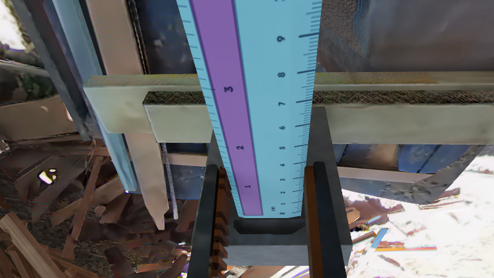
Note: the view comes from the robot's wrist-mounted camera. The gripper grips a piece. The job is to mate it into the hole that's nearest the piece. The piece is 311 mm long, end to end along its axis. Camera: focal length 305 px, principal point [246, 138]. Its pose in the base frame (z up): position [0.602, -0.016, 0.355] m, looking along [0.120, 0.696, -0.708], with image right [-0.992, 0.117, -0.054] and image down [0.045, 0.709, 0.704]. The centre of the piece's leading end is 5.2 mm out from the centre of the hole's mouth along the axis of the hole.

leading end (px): [269, 216]
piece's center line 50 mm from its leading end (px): [263, 154]
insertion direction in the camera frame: [0.12, 0.71, 0.70]
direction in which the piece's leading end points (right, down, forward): [0.10, 0.61, 0.78]
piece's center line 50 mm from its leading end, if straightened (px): [260, 140]
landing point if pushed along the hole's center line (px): [270, 222]

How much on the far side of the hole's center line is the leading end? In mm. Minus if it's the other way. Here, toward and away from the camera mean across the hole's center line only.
2.4

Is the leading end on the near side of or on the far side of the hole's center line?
far side

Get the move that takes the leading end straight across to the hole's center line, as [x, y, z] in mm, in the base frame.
[0.1, 0.0, 2.5]

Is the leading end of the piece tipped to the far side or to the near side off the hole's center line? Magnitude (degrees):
far side, 8 degrees

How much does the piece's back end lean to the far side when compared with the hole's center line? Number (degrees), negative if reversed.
-8

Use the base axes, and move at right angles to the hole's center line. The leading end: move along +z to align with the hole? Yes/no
yes
